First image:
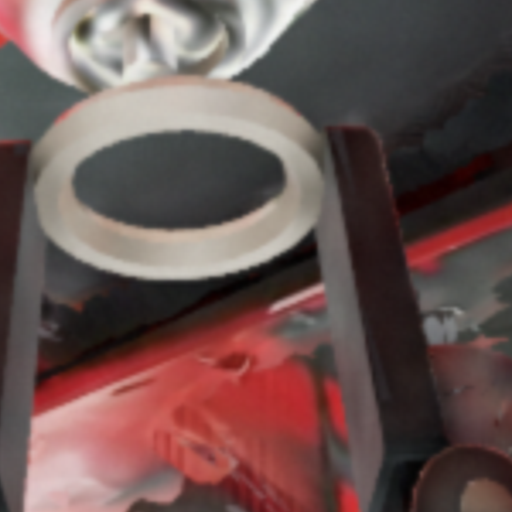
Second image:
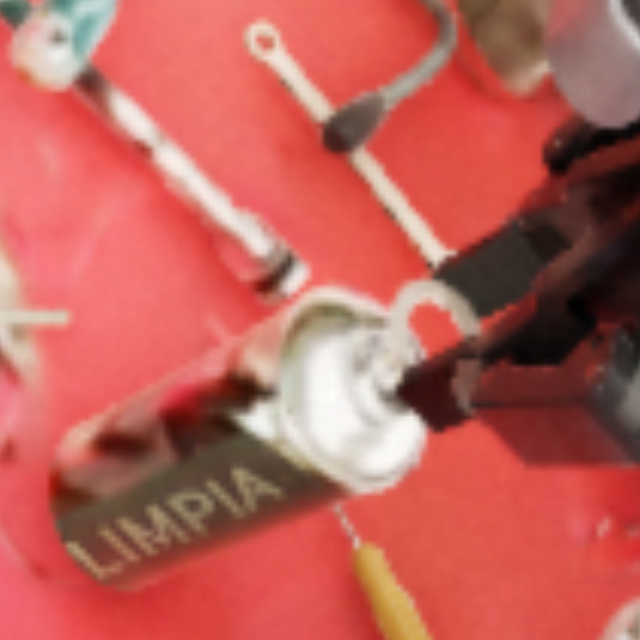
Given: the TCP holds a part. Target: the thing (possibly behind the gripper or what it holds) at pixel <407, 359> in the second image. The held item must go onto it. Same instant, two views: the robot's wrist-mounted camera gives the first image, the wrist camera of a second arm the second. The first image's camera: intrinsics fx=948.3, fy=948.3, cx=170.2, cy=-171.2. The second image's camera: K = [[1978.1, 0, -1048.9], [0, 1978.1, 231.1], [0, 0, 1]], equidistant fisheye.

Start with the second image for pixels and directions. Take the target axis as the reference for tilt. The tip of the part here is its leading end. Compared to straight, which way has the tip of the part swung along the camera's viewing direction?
Toward the camera
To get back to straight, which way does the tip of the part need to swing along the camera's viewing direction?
Away from the camera
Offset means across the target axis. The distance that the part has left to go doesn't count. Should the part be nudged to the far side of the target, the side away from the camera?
Yes
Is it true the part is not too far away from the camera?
Yes
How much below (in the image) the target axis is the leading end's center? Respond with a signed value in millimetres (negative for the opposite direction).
+1
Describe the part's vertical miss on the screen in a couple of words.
Too far down
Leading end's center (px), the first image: x=178, y=166
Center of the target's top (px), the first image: x=150, y=76
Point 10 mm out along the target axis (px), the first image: x=152, y=135
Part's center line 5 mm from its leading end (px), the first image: x=179, y=200
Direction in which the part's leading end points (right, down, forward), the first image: [-0.03, -0.60, 0.80]
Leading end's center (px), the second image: x=432, y=350
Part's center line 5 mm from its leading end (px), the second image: x=443, y=344
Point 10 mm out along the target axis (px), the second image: x=427, y=348
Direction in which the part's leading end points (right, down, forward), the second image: [-0.07, 0.36, 0.93]
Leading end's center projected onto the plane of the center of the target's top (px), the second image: x=402, y=366
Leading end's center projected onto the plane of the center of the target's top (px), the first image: x=173, y=78
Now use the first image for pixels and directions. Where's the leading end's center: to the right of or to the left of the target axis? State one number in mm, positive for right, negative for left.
+3
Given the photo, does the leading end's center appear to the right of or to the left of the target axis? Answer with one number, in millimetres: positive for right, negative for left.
+3
